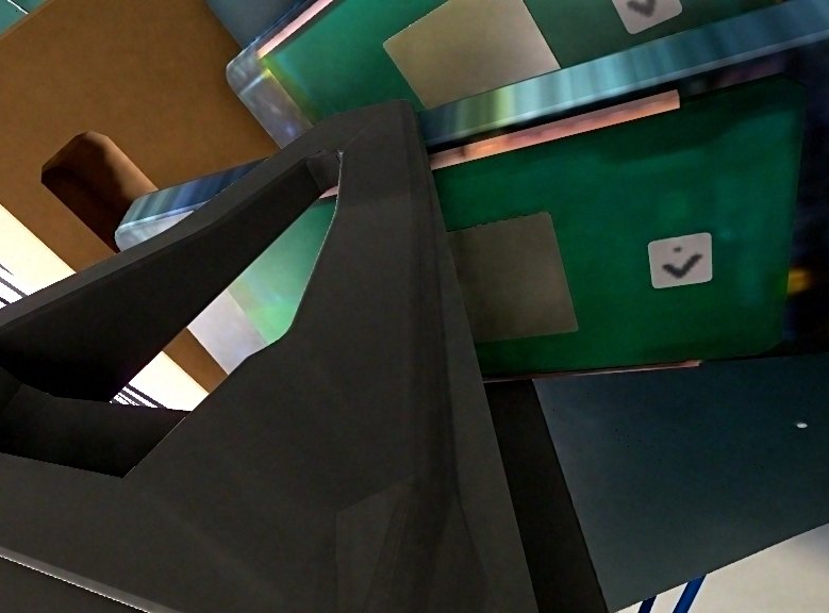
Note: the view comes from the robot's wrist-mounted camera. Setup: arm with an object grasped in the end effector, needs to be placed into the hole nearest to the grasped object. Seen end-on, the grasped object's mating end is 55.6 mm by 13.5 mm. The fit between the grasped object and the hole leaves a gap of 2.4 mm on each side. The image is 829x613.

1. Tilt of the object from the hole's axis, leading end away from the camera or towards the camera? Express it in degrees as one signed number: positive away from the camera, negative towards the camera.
-27

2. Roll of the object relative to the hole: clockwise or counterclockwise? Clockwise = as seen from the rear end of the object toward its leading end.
counterclockwise
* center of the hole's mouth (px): (165, 248)
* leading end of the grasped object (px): (193, 308)
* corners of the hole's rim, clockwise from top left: (32, 174), (92, 120), (272, 308), (231, 363)
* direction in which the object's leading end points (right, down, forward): [-0.87, 0.14, 0.47]
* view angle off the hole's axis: 25 deg
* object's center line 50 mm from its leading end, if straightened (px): (339, 281)
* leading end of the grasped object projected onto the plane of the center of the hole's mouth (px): (175, 311)
